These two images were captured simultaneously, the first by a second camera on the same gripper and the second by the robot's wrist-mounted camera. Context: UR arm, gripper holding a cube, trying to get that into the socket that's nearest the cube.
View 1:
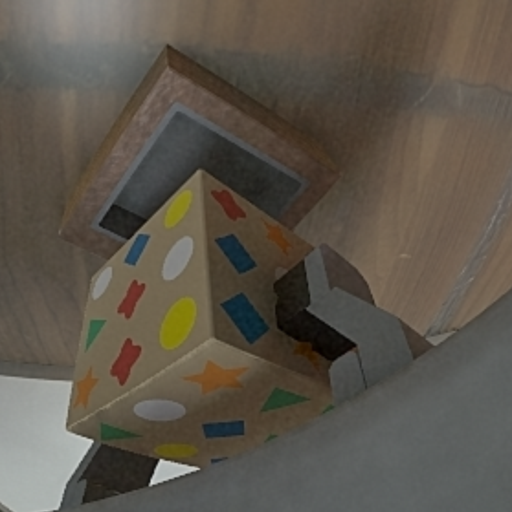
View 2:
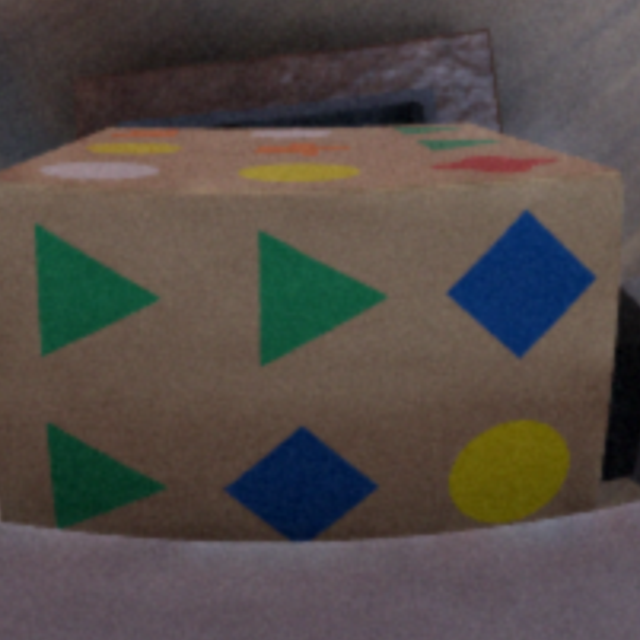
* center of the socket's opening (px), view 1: (199, 206)
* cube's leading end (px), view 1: (210, 269)
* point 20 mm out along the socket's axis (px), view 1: (205, 241)
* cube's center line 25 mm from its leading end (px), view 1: (215, 333)
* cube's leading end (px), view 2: (290, 304)
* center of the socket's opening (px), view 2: (291, 263)
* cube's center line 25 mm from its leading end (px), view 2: (294, 366)
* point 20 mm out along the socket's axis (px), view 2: (288, 289)
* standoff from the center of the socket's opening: 32 mm
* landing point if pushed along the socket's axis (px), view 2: (294, 258)
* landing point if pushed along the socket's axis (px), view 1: (200, 208)
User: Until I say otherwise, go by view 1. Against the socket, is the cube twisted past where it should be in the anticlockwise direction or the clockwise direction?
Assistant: clockwise
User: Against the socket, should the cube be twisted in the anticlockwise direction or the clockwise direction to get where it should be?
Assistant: anticlockwise
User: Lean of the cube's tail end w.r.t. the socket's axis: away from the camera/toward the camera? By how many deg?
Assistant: 0 deg
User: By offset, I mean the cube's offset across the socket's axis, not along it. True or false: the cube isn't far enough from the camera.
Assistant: False
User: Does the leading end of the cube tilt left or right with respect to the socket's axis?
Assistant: right
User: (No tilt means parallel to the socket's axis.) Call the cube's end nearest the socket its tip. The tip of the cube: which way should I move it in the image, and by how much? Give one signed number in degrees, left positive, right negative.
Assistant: 3°
